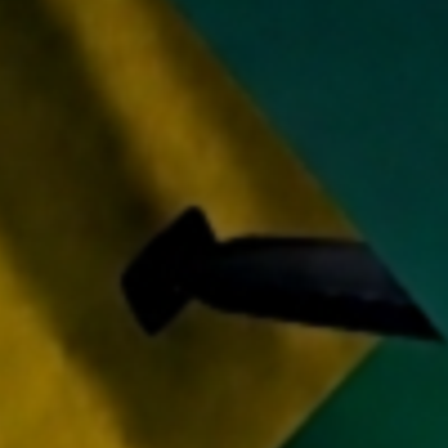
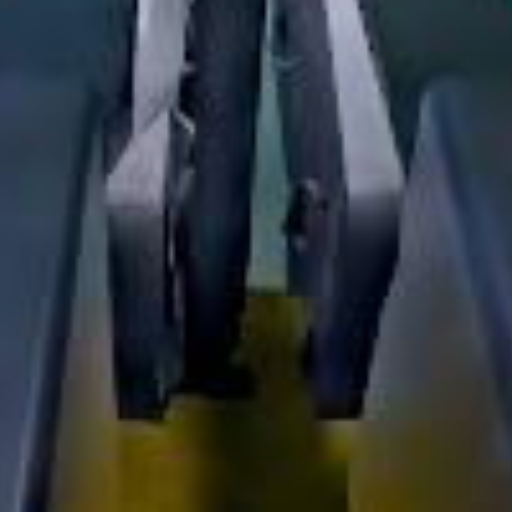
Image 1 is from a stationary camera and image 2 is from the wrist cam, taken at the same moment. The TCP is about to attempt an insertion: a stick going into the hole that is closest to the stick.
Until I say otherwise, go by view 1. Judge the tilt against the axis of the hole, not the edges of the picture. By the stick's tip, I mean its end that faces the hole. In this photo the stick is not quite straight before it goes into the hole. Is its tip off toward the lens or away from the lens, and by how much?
Toward the lens, 5°
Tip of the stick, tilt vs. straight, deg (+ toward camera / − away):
5°
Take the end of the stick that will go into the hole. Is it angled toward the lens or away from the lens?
Toward the lens
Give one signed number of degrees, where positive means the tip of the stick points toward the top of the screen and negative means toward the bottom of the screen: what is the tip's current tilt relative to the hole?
-2
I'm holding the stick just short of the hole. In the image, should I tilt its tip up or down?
Up
